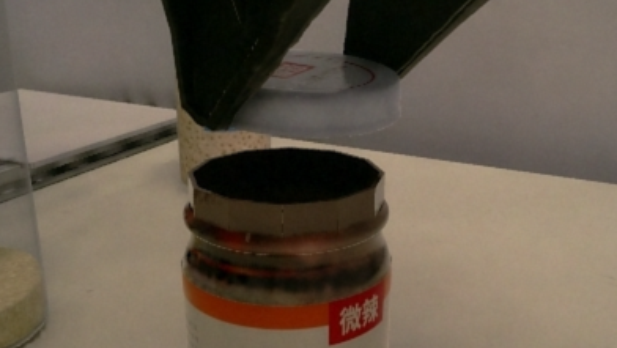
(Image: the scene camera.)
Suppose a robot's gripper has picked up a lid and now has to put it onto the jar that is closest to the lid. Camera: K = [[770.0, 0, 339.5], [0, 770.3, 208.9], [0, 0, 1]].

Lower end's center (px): (297, 106)
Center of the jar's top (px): (286, 172)
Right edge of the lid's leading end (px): (400, 111)
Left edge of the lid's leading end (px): (192, 101)
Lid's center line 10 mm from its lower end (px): (298, 73)
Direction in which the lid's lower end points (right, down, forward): [-0.07, 0.92, 0.38]
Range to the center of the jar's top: 22.0 cm
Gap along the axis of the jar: 15 mm
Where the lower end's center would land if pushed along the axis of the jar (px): (297, 153)
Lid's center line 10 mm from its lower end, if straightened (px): (296, 73)
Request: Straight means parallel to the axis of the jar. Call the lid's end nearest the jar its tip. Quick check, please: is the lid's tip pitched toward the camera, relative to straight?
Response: No
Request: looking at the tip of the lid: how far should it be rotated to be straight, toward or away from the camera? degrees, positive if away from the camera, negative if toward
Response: -3.0°
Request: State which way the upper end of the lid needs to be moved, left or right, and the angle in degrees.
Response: Left, 3.0 degrees
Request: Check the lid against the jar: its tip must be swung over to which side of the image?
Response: Right
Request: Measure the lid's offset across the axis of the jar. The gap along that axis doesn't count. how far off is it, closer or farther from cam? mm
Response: farther, 20 mm
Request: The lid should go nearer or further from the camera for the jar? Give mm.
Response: Nearer, 20 mm.
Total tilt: 4.2°
